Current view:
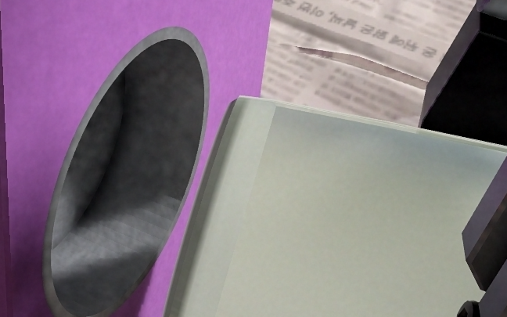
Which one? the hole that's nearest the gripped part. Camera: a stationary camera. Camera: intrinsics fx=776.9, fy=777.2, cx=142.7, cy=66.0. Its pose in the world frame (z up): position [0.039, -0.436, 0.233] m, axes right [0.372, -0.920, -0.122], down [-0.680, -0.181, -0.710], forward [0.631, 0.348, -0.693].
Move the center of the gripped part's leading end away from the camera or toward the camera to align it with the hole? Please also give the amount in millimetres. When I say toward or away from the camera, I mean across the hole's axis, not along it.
Toward, 2 mm
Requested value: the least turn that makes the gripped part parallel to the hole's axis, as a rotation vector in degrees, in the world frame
[-11, 2, -11]
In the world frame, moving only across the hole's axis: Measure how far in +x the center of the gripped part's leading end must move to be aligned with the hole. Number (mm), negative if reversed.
2
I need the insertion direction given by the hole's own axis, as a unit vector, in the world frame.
[0.14, 0.99, 0.00]
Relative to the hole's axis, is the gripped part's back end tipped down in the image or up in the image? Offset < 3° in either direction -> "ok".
Up
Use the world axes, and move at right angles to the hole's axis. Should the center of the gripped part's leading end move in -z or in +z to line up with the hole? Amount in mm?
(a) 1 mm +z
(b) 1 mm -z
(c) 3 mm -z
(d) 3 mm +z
d
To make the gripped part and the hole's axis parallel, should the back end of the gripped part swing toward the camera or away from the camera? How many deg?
Toward, 15°
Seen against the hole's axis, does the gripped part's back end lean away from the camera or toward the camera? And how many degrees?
Away, 15°
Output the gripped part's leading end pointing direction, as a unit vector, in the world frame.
[-0.05, 0.98, 0.18]
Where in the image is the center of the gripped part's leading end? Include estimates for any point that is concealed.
[197, 218]
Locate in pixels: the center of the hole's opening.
[138, 177]
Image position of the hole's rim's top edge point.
[190, 46]
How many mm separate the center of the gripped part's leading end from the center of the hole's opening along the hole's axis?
15 mm
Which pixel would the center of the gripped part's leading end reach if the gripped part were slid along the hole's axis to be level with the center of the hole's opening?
[135, 193]
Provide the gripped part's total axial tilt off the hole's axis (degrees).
16°
